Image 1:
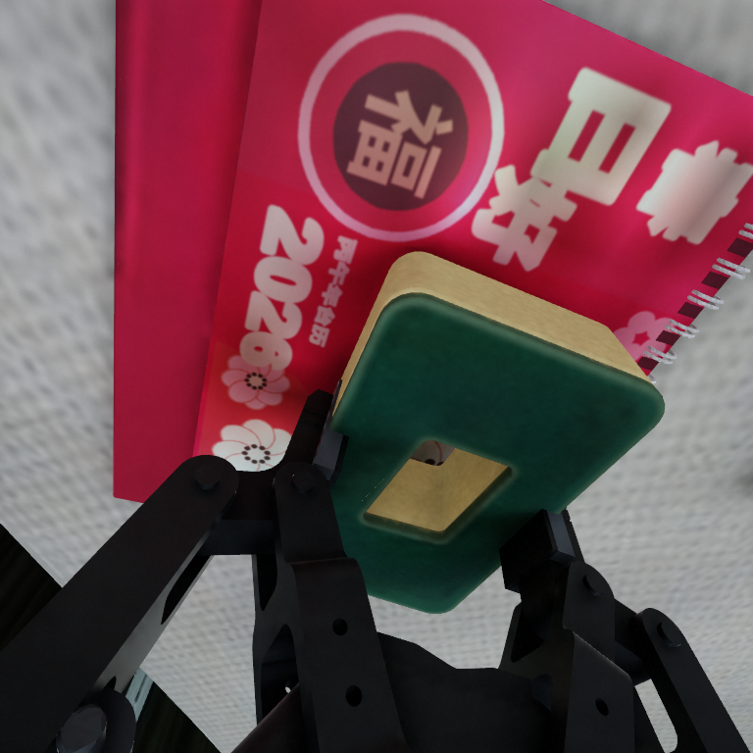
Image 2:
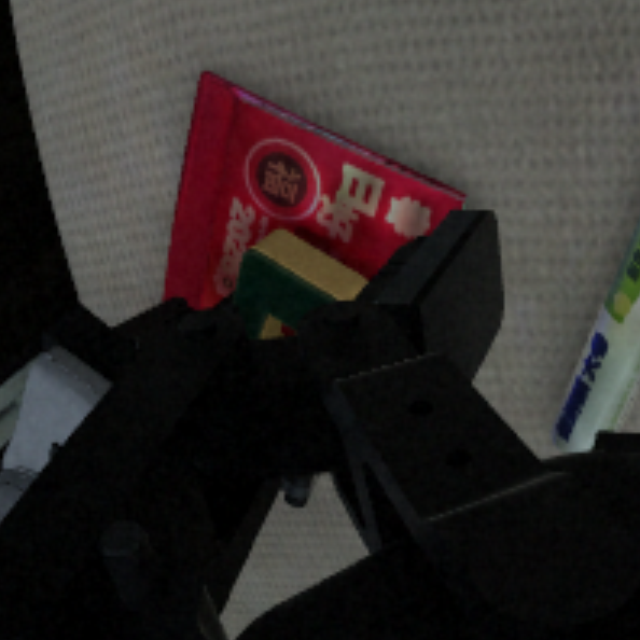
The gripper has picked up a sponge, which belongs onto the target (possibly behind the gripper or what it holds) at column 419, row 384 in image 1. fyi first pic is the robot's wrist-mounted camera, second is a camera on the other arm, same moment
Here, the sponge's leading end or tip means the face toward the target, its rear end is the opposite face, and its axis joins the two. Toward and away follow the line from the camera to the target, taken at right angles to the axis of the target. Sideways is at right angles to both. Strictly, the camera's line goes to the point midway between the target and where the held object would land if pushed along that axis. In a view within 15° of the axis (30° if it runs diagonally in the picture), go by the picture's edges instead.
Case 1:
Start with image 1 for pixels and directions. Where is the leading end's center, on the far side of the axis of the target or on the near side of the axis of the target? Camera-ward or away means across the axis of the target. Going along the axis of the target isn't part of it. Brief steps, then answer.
Image 1: leading end at (427, 426), target at (419, 384)
Image 2: leading end at (304, 323), target at (307, 299)
Let g be the gap along the axis, d the offset away from image 1's camera, and s the offset to the right in image 1
s ≈ 0.4 mm
In image 1 it looks 14.9 mm out along the axis: 0.57 g + 0.82 d = 14.9
In image 2 it looks 8.5 mm across the axis (down is positive): 0.81 d + 0.59 s = 8.5
Solving: g = 11.5 mm, d = 10.2 mm
Answer: far side
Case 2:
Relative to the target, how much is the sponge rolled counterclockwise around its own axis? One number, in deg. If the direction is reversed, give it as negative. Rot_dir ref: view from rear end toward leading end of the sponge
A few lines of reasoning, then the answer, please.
Across its leading end, its midline runs from (335, 391) to (513, 459)
Matched to the target, that would run from (333, 396) to (516, 455)
So it's rolled about 4° clockwise
Answer: -4
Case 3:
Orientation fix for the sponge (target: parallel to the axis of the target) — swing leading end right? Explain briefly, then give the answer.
Leading end at (427, 426)
30 mm back along its center line: (427, 494)
If it were straight, that would be at (437, 494)
The difference has a component of 10.2 px left
At about 3.48 px/mm, that's 10.2 / 3.48 = 2.9 mm
Its rear end leans asin(2.9 / 30) = 6° that way, so its leading end points right
Answer: no
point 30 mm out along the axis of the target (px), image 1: (428, 441)
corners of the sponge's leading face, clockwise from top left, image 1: (404, 234), (624, 333), (440, 542), (291, 490)
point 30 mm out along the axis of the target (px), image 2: (284, 323)
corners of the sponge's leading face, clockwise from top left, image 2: (277, 220), (374, 281), (332, 415), (245, 358)
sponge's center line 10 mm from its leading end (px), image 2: (295, 331)
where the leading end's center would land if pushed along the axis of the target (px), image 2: (312, 314)
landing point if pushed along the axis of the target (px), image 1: (424, 406)
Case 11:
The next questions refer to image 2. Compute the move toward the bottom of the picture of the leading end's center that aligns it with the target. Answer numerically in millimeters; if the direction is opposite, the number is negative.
-8.4
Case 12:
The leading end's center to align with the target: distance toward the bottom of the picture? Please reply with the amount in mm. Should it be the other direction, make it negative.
-8.4
